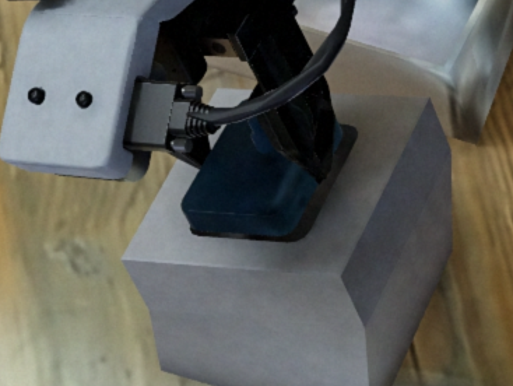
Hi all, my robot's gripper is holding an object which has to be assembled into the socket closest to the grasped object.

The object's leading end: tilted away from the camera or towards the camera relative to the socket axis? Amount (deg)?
0°
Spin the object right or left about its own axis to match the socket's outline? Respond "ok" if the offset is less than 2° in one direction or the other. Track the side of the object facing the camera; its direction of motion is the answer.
ok
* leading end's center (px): [269, 175]
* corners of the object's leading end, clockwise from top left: [248, 116], [351, 121], [291, 238], [185, 230]
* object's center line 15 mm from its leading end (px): [254, 147]
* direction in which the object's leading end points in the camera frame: [0.32, 0.63, 0.71]
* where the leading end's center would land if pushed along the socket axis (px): [271, 180]
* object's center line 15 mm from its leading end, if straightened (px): [255, 146]
